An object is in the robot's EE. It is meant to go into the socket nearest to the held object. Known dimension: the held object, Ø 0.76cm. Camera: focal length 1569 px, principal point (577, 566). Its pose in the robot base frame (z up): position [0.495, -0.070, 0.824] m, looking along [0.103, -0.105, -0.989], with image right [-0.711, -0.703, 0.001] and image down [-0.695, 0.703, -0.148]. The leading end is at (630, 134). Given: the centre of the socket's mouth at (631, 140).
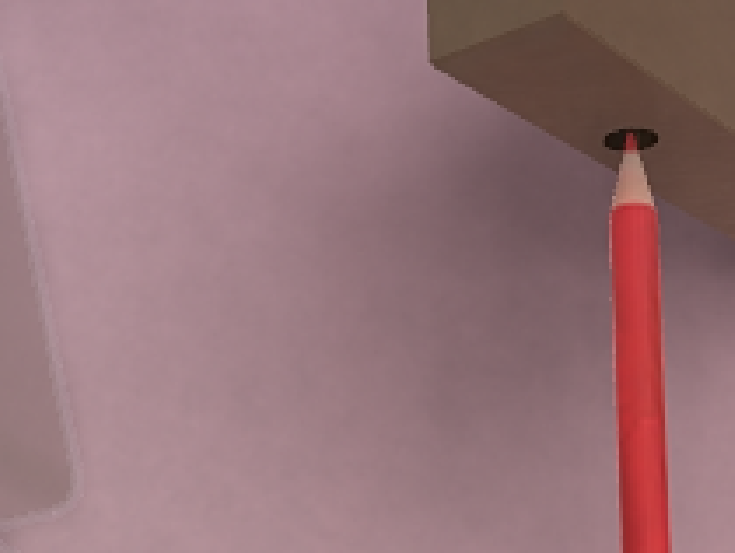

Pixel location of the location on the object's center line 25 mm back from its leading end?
(636, 285)
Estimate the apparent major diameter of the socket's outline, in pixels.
56
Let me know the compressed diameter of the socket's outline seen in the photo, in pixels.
23
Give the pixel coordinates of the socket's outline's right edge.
(659, 138)
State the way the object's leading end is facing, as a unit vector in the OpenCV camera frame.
[-0.03, -0.98, 0.19]
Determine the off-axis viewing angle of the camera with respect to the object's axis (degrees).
64
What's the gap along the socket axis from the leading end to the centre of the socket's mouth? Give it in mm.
1.9 mm
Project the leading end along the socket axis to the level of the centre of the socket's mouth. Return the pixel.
(630, 122)
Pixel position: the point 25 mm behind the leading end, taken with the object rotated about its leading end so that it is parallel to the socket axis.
(638, 287)
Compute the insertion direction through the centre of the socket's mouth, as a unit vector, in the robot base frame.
[0.73, -0.68, 0.00]
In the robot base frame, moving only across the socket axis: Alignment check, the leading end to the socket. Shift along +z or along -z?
-z
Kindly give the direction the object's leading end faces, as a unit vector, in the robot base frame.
[0.72, -0.69, -0.04]
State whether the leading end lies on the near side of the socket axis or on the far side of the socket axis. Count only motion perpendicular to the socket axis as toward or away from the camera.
near side
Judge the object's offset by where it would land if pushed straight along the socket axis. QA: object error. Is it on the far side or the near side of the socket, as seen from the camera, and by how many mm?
Near side, 6.7 mm
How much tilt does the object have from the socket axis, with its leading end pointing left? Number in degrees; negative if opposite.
-1
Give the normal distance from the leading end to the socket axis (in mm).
6.7
